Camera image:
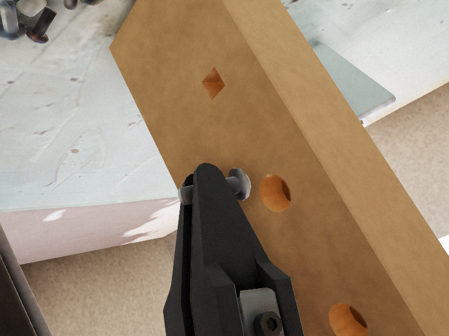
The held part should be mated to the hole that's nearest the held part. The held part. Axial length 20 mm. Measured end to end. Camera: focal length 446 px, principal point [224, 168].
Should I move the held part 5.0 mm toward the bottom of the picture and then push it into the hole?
No. Tilt the held part's back end 12° toward the viewer, pivoting on its leading end. Then make that move, and slide it straight in.
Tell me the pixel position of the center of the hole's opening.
[274, 193]
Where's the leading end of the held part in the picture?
[244, 182]
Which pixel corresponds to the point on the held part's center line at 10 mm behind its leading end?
[215, 189]
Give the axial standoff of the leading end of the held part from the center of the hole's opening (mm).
12.5
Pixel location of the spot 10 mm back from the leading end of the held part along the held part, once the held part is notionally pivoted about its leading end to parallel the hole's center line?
[219, 188]
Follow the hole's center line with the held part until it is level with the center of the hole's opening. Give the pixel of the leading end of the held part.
[271, 177]
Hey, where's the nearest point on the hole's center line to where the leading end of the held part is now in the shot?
[247, 200]
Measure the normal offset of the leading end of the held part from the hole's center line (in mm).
5.0
